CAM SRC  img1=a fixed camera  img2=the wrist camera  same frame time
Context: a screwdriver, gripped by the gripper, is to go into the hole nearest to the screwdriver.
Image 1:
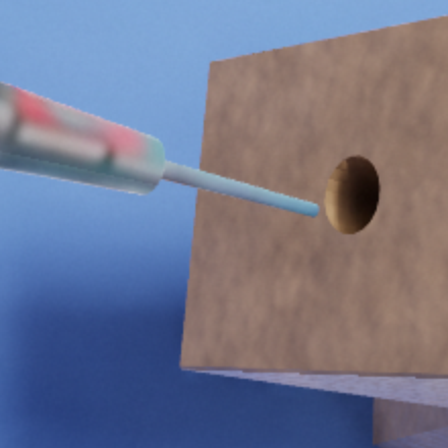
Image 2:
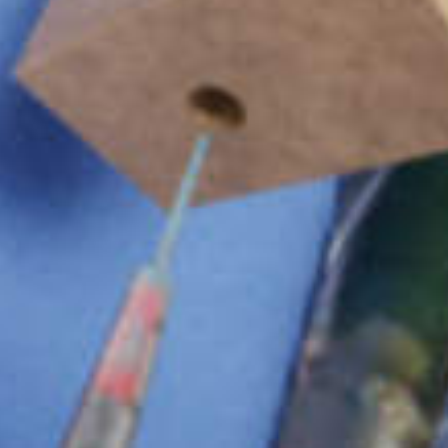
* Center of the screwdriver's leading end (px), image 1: [314, 210]
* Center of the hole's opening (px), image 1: [352, 194]
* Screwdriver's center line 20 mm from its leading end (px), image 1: [140, 164]
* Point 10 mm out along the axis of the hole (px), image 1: [270, 173]
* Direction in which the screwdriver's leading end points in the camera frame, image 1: [0.74, 0.23, 0.64]
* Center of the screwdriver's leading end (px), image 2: [205, 138]
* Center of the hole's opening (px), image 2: [216, 108]
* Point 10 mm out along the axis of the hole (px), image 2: [192, 179]
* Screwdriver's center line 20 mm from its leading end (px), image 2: [153, 285]
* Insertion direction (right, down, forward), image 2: [0.34, -0.87, 0.36]
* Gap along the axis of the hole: 2.3 mm
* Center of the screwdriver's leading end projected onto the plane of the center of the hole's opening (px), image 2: [210, 122]
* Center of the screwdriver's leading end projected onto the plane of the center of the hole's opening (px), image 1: [332, 215]
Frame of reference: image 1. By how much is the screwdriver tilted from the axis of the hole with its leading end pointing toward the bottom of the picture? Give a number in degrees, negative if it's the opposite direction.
+1
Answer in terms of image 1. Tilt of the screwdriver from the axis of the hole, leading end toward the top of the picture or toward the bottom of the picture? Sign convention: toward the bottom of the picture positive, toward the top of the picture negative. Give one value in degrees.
+1
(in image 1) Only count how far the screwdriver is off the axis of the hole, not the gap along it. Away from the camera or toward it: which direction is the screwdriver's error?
Away from the camera.
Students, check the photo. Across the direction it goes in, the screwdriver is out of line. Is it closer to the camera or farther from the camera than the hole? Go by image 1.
Farther
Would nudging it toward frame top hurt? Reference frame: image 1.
No
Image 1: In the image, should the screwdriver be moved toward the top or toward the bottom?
Top
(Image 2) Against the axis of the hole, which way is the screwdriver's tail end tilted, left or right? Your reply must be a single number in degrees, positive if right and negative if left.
0
